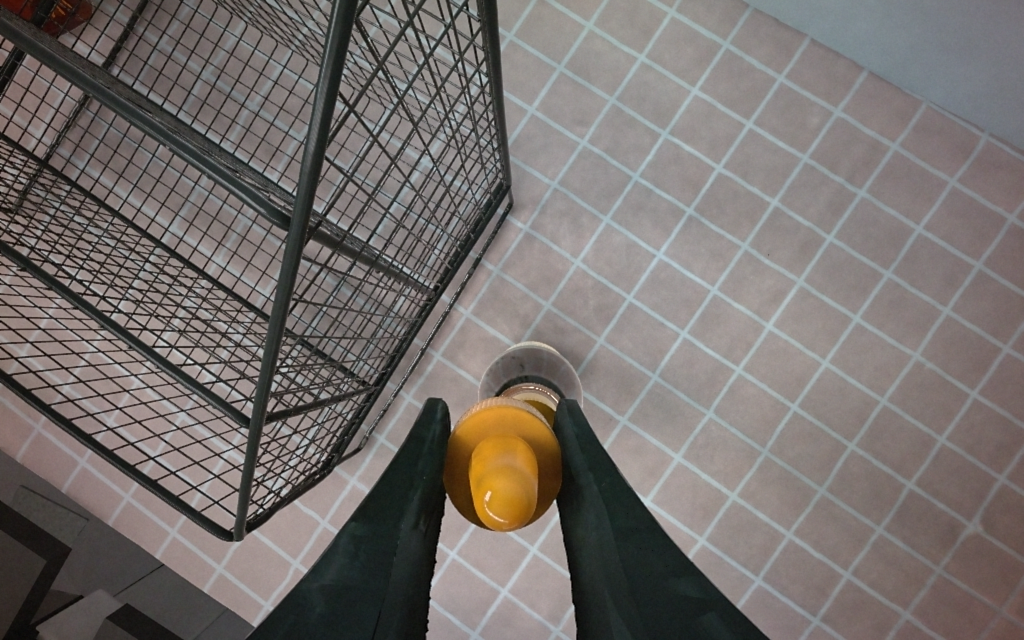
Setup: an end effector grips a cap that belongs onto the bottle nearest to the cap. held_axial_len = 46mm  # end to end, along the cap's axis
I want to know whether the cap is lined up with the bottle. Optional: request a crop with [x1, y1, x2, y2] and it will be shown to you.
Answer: [360, 350, 630, 620]
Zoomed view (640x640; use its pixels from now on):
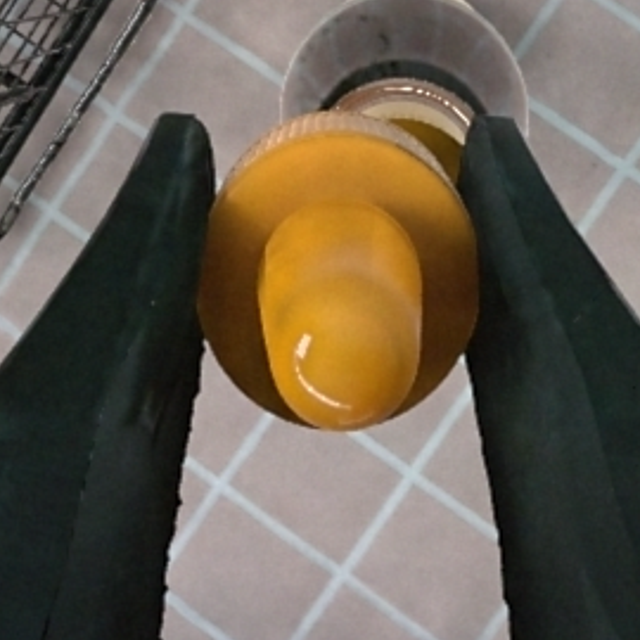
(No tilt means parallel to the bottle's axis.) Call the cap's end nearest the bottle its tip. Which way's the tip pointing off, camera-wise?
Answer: Away from the camera.
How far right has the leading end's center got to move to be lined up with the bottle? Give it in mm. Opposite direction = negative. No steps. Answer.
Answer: 7.9
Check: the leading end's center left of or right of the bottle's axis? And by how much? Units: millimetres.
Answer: 7.9 mm left
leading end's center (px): (336, 240)
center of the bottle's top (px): (400, 205)
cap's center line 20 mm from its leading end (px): (338, 281)
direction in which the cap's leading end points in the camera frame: [-0.04, 0.14, 0.99]
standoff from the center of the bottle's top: 20.4 mm
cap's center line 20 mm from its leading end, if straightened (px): (320, 305)
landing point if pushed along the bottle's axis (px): (347, 194)
